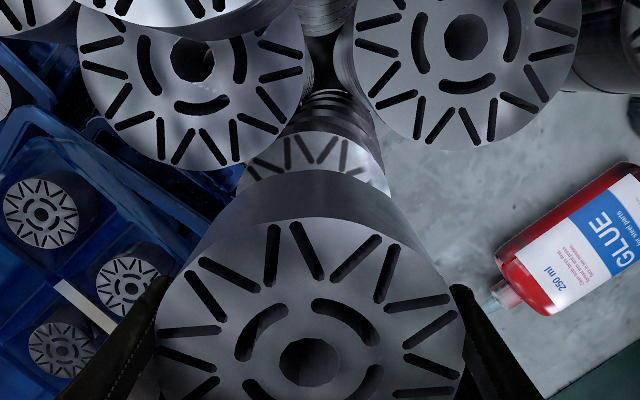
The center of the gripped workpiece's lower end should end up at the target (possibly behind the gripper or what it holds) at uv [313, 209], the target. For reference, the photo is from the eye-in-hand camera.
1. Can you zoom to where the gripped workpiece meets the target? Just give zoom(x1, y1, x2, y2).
zoom(180, 40, 540, 400)
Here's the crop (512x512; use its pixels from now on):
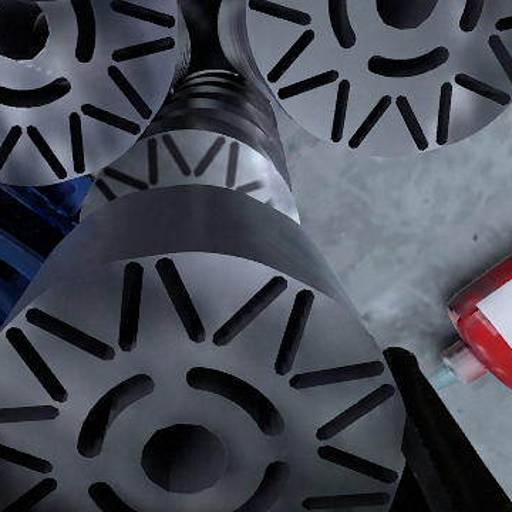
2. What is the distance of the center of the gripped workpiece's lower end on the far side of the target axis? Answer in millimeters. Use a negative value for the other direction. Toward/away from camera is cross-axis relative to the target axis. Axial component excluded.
3.4
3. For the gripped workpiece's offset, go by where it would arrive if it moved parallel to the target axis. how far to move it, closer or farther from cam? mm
closer, 3.4 mm
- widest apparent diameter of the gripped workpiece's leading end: 318 px
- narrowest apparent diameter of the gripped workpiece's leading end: 281 px
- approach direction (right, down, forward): [0.00, -0.30, 0.95]
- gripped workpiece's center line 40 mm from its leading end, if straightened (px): x=184, y=452
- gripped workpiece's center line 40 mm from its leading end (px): x=184, y=456
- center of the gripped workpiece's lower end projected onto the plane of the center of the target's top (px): x=190, y=251
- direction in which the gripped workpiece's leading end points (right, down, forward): [0.00, -0.32, 0.95]
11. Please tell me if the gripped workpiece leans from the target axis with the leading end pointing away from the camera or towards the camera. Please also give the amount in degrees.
towards, 1 deg
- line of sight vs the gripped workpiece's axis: 30 deg
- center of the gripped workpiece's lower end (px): x=188, y=338
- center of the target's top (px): x=189, y=241
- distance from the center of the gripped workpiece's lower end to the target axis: 3.4 mm
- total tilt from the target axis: 1 deg
